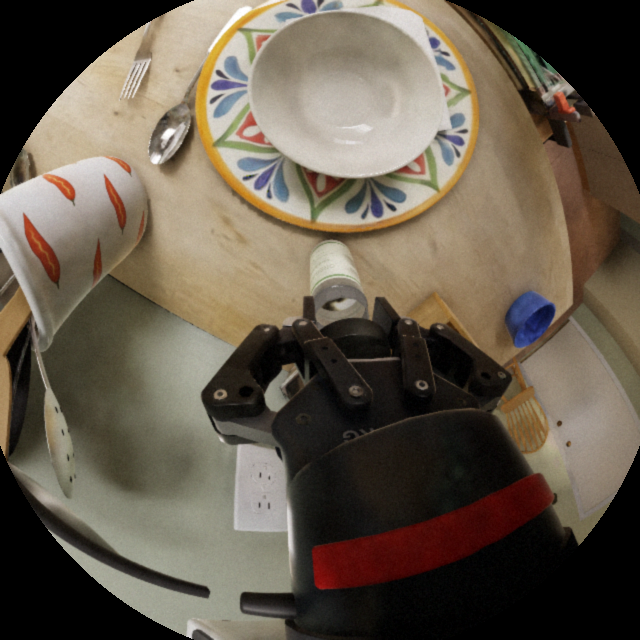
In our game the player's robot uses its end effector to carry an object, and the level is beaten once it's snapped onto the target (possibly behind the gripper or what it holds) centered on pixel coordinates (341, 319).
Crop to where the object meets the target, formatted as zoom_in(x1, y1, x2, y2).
zoom_in(270, 250, 410, 390)
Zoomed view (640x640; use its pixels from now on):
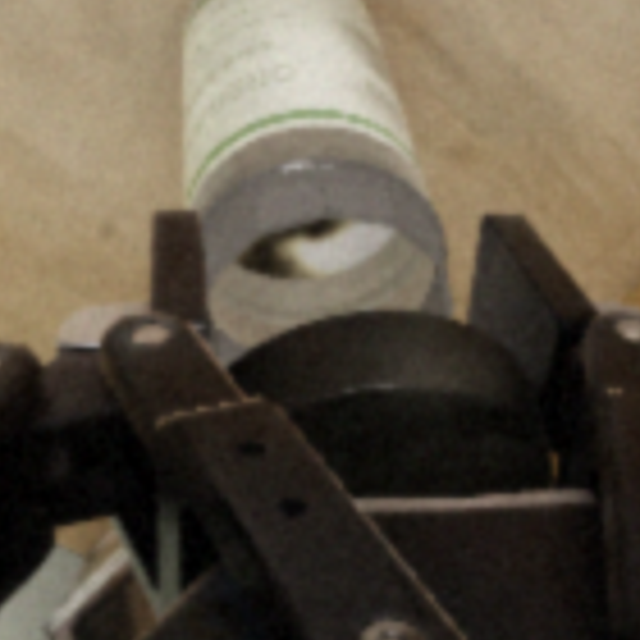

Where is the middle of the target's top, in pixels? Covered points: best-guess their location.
[326, 318]

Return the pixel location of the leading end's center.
[363, 437]

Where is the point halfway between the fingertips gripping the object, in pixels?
[334, 262]

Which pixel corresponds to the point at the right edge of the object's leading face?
[534, 404]

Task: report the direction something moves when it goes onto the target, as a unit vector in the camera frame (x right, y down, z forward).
[-0.05, -0.66, 0.75]

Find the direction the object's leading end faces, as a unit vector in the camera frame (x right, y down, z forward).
[-0.06, -0.68, 0.73]

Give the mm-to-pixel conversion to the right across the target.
5.9

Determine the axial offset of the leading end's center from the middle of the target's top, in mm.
32.2 mm

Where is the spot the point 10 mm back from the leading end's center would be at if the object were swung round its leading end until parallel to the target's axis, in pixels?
[373, 490]

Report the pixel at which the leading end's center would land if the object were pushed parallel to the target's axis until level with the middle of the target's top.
[335, 294]

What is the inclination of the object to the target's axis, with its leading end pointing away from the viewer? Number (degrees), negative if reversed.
-2

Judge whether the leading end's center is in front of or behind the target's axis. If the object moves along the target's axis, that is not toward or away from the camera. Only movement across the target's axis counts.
in front
